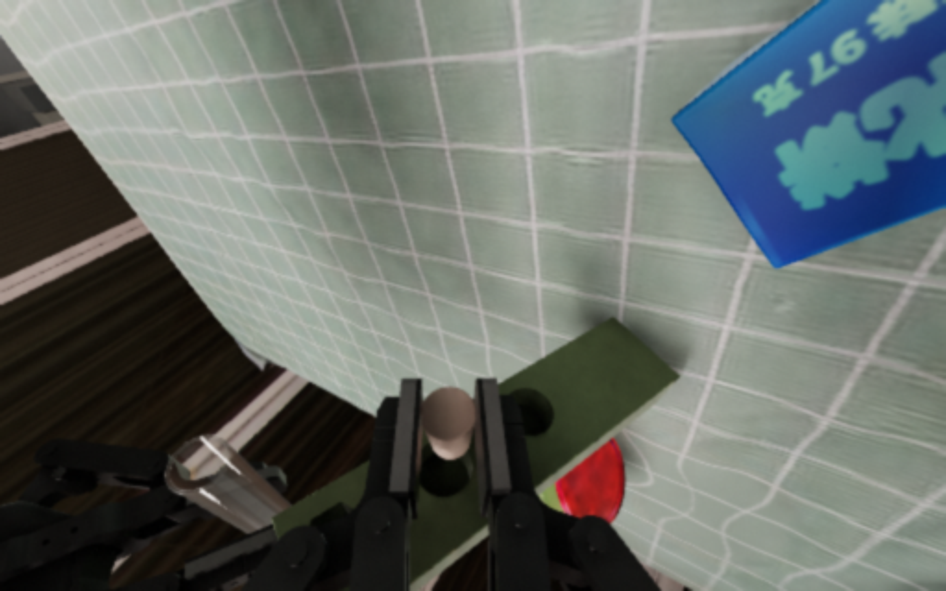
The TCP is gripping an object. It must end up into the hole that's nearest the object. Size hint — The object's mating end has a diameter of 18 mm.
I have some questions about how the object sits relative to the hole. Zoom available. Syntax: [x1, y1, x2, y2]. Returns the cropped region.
[390, 380, 580, 570]
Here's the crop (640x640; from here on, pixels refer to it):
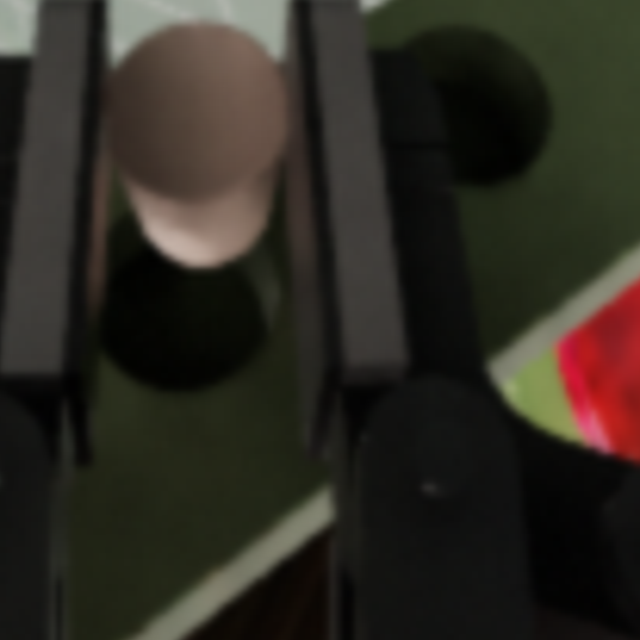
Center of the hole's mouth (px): (181, 288)
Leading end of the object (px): (204, 197)
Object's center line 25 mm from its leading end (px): (196, 112)
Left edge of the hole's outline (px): (86, 280)
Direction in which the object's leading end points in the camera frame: [-0.01, 0.63, 0.77]
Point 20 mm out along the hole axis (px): (187, 222)
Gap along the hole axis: 5.7 mm
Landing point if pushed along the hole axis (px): (203, 216)
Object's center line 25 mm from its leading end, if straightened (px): (214, 101)
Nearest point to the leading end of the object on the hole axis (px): (183, 270)

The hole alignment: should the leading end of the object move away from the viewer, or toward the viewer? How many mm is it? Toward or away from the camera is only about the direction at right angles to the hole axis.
Toward, 8.6 mm

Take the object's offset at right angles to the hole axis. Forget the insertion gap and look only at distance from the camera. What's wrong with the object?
Too far from the camera.

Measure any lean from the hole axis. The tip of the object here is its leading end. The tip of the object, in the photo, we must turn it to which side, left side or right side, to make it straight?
left

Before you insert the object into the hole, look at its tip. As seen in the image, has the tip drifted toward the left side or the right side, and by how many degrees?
The right side, 4 degrees

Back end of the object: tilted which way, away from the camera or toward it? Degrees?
Toward the camera, 3°

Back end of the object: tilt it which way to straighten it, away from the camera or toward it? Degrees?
Away from the camera, 3°

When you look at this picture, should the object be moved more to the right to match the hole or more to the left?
left

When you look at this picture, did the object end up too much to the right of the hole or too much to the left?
right
